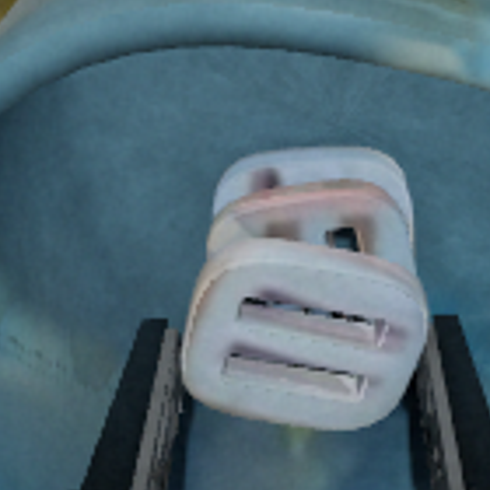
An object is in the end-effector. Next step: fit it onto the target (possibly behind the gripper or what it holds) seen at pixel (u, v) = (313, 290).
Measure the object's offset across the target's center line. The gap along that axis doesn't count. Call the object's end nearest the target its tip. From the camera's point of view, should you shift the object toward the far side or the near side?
The far side
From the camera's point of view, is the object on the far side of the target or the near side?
The near side
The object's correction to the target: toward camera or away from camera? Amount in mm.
Away from camera, 2.8 mm.
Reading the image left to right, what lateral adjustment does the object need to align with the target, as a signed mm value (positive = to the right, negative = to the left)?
+1.8 mm
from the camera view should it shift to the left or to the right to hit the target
to the right
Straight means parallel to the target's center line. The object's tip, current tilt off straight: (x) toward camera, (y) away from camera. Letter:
x
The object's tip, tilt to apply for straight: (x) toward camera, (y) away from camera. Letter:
y
